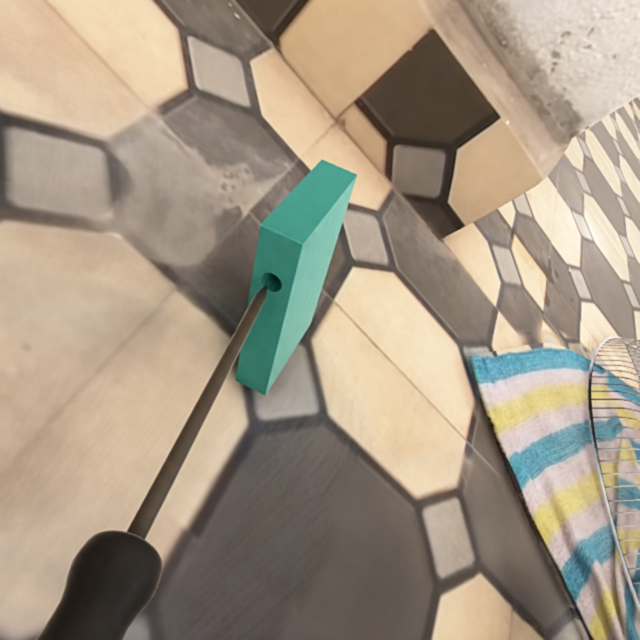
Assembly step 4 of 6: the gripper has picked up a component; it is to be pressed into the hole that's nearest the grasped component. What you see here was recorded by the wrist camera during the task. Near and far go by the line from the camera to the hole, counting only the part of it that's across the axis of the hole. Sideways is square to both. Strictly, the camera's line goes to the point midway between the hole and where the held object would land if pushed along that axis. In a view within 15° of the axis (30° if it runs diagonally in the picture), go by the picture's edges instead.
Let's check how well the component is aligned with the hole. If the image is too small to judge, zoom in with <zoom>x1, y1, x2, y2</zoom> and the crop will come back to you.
<zoom>210, 250, 310, 350</zoom>
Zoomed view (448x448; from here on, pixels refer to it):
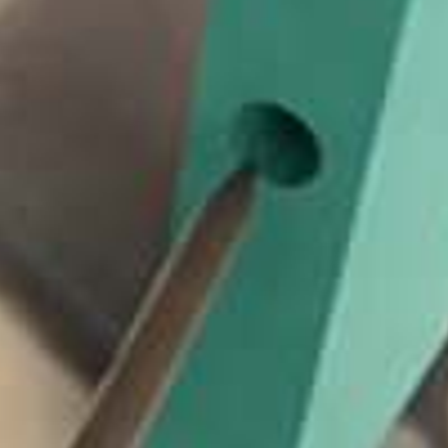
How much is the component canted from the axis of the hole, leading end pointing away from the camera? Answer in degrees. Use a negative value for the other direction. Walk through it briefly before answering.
Leading end at (251, 163)
30 mm back along its center line: (142, 372)
If it were straight, that would be at (71, 390)
The difference has a component of 48.1 px towards the camera
At about 7.77 px/mm, that's 48.1 / 7.77 = 6.2 mm
Its back end leans asin(6.2 / 30) = 12° that way, so its leading end points away from the camera
So: 12
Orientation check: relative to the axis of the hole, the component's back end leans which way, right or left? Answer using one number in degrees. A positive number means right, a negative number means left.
6
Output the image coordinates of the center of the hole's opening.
(274, 145)
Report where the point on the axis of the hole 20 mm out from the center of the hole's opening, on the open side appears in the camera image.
(162, 286)
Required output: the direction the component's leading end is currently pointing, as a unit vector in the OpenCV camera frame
[0.18, -0.58, 0.80]
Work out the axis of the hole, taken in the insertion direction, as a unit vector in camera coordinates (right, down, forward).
[0.38, -0.63, 0.68]
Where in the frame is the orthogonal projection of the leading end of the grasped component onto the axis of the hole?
(255, 169)
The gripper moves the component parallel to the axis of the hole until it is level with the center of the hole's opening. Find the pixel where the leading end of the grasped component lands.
(270, 139)
